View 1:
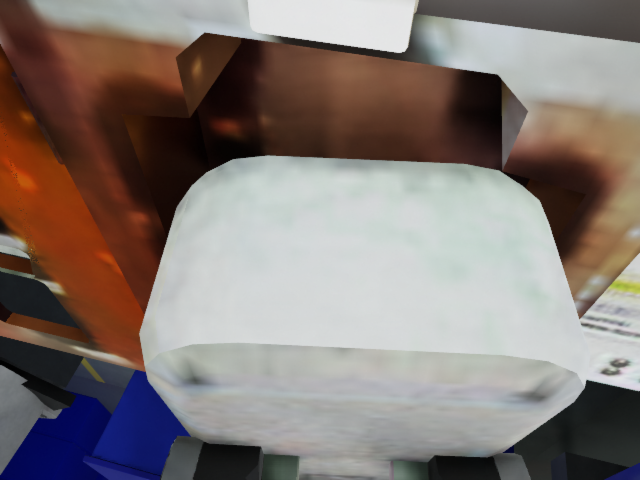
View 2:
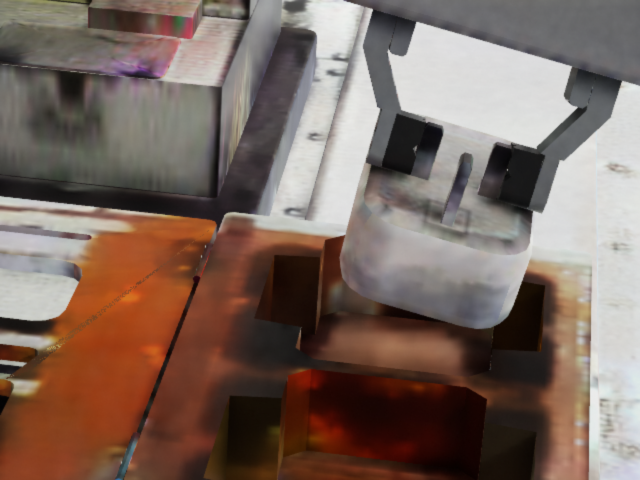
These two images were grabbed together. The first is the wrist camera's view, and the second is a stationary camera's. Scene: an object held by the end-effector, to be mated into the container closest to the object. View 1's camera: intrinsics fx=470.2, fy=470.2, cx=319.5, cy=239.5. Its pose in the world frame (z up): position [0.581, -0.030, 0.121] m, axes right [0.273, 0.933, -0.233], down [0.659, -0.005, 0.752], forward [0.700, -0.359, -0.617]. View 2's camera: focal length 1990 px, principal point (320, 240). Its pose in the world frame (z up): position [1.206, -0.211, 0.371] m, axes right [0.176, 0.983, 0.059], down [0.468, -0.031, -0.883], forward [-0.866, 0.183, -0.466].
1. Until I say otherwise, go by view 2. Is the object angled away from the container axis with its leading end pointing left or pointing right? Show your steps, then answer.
Leading end at (428, 256)
50 mm back along its center line: (471, 124)
If it were straight, that would be at (442, 115)
The difference has a component of 30.5 px right
At about 3.21 px/mm, that's 30.5 / 3.21 = 9.5 mm
Its back end leans asin(9.5 / 50) = 11° that way, so its leading end points left
So: left
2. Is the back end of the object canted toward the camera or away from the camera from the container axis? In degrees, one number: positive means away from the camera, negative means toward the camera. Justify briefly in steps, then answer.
If it were straight, the object would be seen about 62° from end-on
It's seen about 60° from end-on
Its back end leans 62 - 60 = 2° toward the camera, so its leading end points away from the camera
So: -2
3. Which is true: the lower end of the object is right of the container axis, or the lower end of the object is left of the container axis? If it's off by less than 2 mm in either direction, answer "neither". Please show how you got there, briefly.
Leading end at (428, 256), container at (404, 301)
Gap along the axis ≈ 17.4 mm
Pushed straight in, it lands at (424, 302)
Its miss has a component of 20.0 px right
Scale that way ≈ 3.05 px/mm
Offset = 20.0 / 3.05 = 6.6 mm
So: right
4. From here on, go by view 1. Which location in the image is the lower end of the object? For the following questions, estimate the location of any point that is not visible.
(348, 291)
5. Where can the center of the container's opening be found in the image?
(335, 225)
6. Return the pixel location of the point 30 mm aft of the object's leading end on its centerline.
(346, 447)
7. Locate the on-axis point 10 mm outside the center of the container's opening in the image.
(325, 259)
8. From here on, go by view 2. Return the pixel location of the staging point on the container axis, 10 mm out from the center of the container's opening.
(406, 274)
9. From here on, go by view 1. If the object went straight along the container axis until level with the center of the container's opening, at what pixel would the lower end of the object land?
(363, 228)
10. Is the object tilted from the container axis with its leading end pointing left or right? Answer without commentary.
left
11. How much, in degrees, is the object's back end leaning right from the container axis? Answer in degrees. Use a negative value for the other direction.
11
